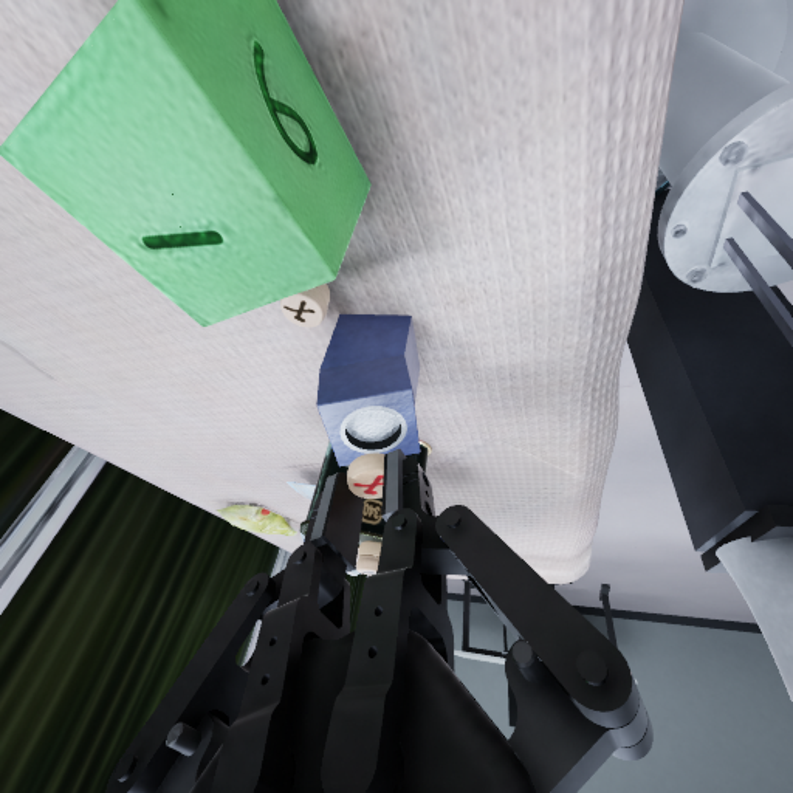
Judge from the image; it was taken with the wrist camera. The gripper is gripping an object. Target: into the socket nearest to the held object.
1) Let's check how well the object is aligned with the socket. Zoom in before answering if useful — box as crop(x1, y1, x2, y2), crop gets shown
crop(300, 350, 460, 510)
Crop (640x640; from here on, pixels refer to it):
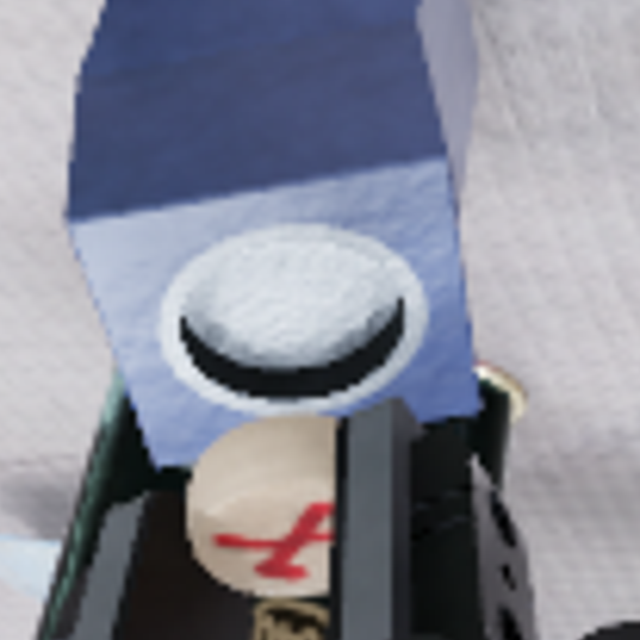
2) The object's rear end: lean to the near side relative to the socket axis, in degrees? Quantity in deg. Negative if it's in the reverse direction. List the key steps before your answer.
Leading end at (293, 470)
10 mm back along its center line: (298, 543)
If it were straight, that would be at (298, 541)
The difference has a component of 2.8 px to the far side
At about 5.43 px/mm, that's 2.8 / 5.43 = 0.5 mm
Its rear end leans asin(0.5 / 10) = 3° that way, so its leading end points to the near side
=> -3
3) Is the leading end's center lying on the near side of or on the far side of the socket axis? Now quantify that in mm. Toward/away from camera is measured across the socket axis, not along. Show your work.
Leading end at (293, 470), socket at (293, 325)
Gap along the axis ≈ 20.3 mm
Pushed straight in, it lands at (283, 345)
Its miss has a component of 19.0 px to the far side
Scale that way ≈ 5.51 px/mm
Offset = 19.0 / 5.51 = 3.4 mm
=> 3.4 mm to the far side
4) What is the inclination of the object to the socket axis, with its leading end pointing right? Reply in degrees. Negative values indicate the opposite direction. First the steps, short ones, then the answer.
Leading end at (293, 470)
10 mm back along its center line: (298, 543)
If it were straight, that would be at (298, 541)
The difference has a component of 0.4 px left
At about 8.95 px/mm, that's 0.4 / 8.95 = 0.0 mm
Its rear end leans asin(0.0 / 10) = 0° that way
=> 0
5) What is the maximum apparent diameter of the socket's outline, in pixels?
226
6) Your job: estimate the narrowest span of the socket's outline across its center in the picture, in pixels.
159
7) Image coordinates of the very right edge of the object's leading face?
(393, 461)
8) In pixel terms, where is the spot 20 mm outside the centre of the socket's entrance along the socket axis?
(304, 448)
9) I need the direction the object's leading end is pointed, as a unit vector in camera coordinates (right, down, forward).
[-0.11, -0.68, 0.73]
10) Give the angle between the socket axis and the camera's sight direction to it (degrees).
45
